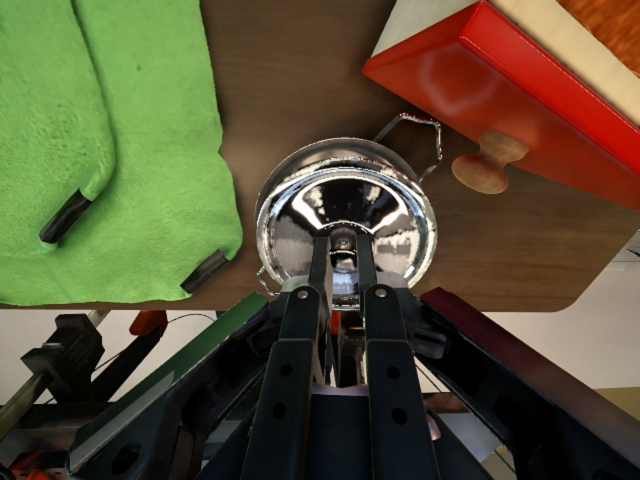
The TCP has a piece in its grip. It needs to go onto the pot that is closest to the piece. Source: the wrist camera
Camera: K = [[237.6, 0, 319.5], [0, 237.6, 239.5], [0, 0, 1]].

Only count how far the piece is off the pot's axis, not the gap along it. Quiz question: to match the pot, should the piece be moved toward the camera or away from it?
Toward it
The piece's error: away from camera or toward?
Away from the camera.
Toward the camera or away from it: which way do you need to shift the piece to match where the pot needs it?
Toward
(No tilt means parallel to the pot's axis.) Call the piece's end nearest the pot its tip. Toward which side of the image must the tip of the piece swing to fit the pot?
Left
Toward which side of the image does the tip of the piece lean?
Right
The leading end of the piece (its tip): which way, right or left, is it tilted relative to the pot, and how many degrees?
Right, 7°
